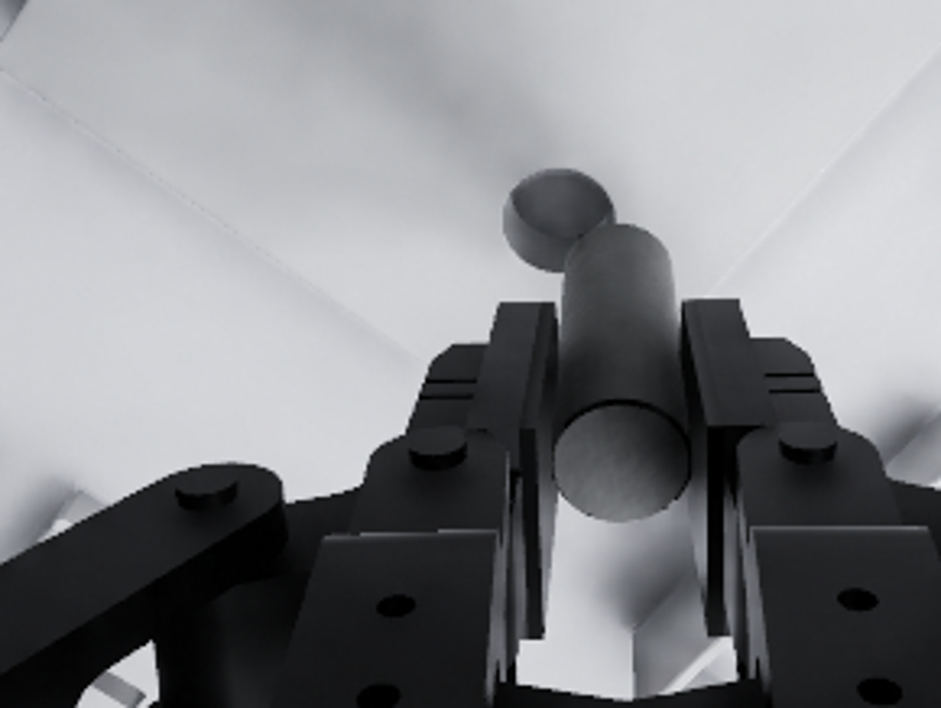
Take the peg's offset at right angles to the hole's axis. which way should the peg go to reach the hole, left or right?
left
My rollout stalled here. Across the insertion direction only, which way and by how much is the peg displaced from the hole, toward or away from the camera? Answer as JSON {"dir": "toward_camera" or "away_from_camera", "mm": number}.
{"dir": "away_from_camera", "mm": 3.0}
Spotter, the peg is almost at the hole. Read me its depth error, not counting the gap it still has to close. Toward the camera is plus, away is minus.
-3.0 mm
